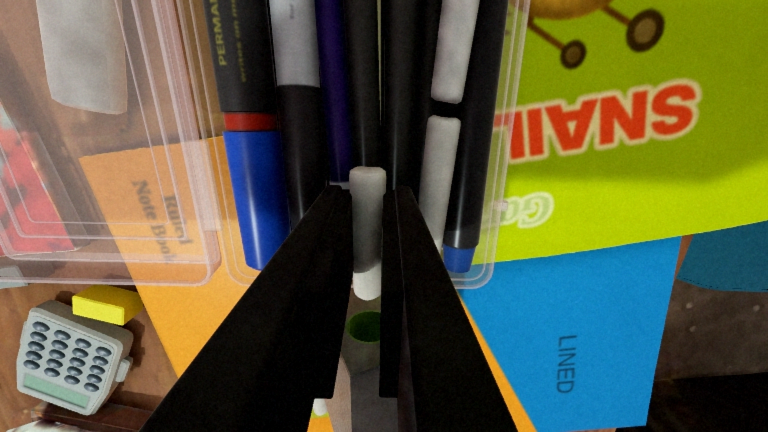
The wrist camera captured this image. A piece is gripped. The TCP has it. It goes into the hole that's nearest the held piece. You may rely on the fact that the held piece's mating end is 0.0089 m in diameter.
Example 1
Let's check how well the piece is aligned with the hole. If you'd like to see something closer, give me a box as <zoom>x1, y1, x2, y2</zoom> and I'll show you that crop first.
<zoom>240, 160, 450, 370</zoom>
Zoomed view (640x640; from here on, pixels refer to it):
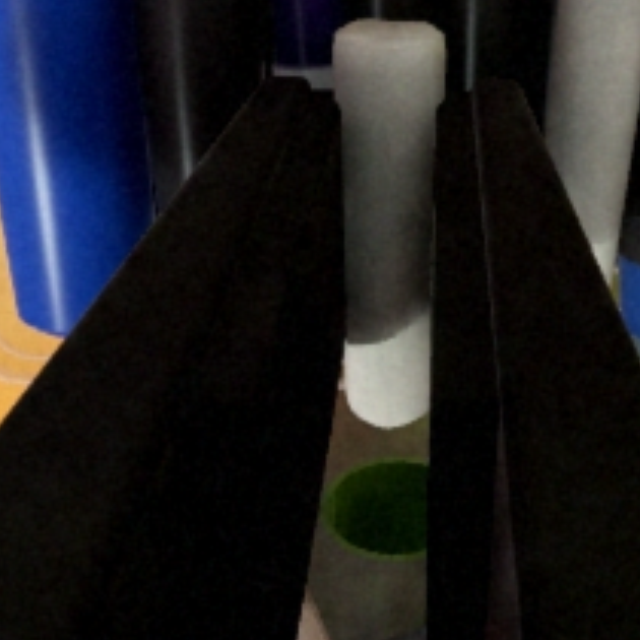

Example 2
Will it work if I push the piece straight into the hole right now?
Not yet. Tilt the piece's tail end 4° farther from the camera, pivoting on its leading end. Then push it straight in.

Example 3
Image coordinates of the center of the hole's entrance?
[397, 504]

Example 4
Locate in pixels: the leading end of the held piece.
[390, 404]

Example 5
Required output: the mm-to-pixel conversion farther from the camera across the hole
6.8

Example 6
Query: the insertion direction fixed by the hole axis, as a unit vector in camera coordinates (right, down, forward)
[-0.01, 0.95, 0.31]

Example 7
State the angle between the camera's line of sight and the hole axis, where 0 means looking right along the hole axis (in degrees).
51°

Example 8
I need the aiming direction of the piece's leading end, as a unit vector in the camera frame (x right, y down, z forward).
[-0.02, 0.93, 0.37]

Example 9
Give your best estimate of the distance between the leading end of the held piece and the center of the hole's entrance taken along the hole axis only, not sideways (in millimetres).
11.1 mm

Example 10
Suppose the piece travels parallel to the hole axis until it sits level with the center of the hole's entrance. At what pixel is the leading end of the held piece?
[391, 501]
